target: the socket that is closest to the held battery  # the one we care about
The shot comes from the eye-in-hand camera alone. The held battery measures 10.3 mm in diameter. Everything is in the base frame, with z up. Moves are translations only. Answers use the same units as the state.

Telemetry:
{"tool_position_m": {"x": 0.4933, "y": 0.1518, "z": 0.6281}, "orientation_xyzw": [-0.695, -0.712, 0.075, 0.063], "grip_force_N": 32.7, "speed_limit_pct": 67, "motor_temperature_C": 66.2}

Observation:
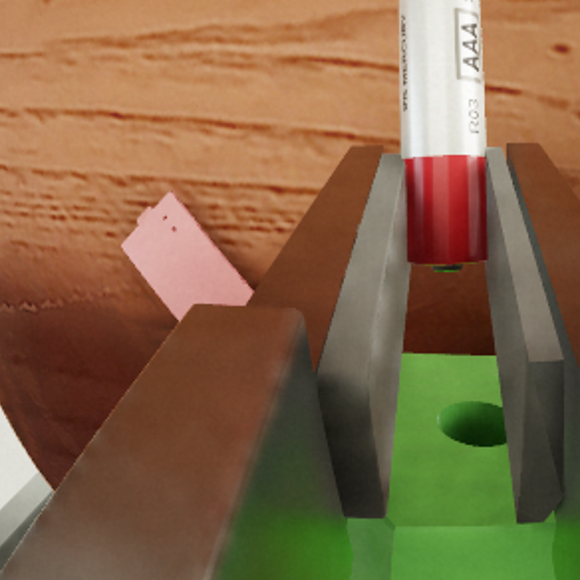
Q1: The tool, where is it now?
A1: {"x": 0.4933, "y": 0.1518, "z": 0.6281}
